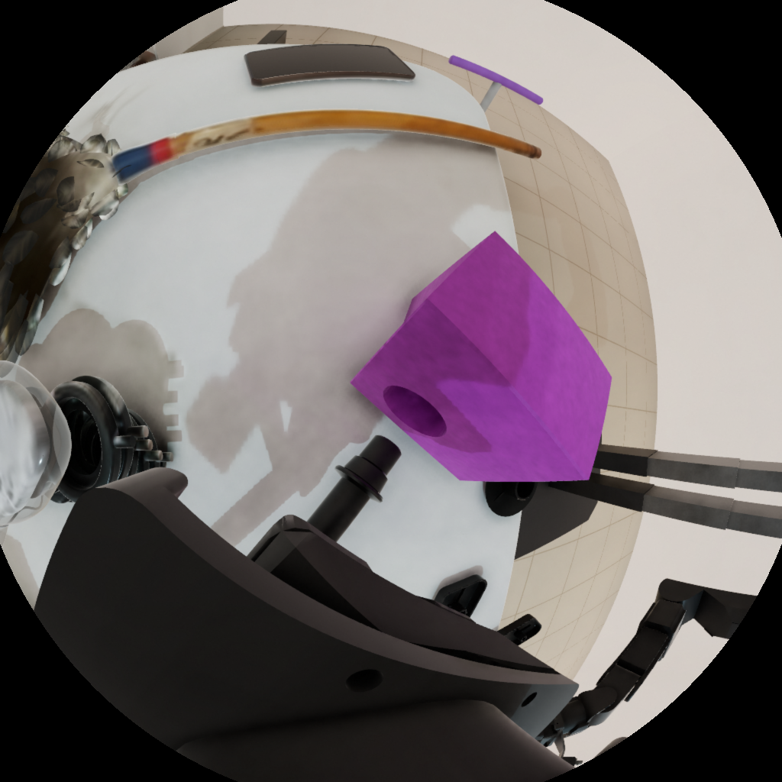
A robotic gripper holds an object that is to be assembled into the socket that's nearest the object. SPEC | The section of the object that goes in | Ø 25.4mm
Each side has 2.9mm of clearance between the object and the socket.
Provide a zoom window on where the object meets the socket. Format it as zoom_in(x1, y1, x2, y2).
zoom_in(220, 300, 470, 550)
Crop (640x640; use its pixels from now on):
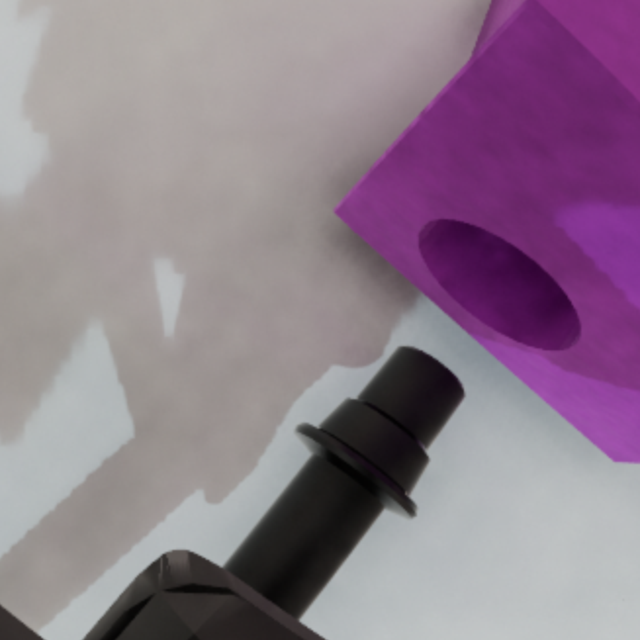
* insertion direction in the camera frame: [0.57, -0.70, 0.42]
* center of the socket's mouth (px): [496, 288]
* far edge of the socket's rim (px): [475, 317]
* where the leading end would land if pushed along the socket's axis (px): [471, 317]
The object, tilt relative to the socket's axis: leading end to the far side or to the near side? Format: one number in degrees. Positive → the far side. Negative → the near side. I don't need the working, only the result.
0
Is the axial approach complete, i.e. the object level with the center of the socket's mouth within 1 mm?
no
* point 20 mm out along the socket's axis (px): [424, 384]
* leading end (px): [432, 370]
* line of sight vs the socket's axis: 66°
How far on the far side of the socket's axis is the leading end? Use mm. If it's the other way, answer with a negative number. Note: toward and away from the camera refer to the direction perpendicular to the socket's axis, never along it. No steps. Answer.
+17.0
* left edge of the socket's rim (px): [419, 231]
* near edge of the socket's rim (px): [523, 252]
